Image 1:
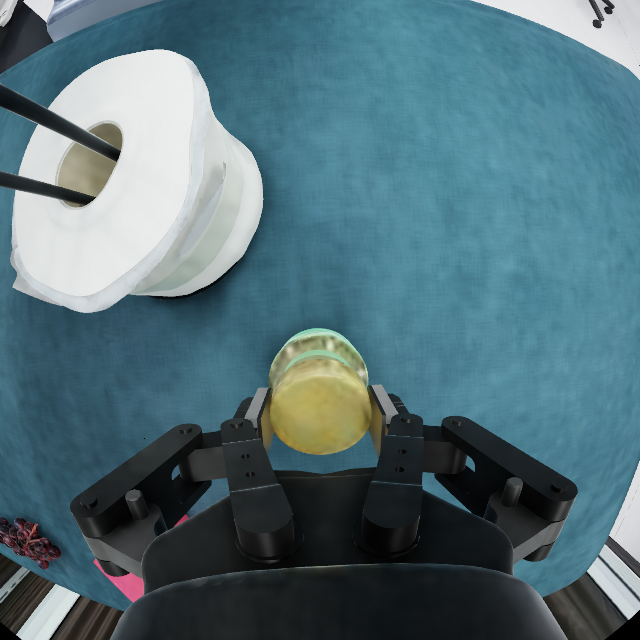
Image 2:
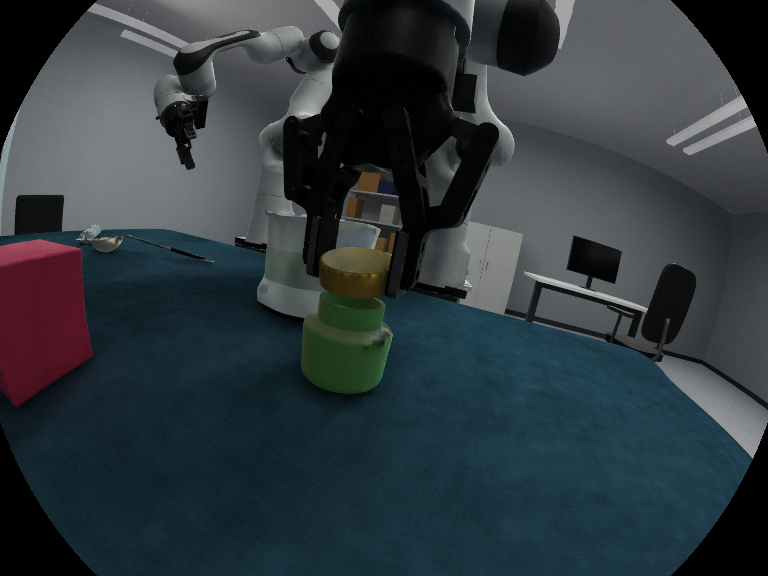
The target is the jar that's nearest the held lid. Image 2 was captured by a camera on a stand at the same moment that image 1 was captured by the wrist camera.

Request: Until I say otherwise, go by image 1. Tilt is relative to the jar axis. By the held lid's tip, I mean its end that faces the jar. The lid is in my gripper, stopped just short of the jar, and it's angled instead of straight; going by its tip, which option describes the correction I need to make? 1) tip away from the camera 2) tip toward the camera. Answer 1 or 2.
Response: 1
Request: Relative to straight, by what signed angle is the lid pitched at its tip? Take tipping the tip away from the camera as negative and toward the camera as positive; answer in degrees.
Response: +15°
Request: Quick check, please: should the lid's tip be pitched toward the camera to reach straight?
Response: No
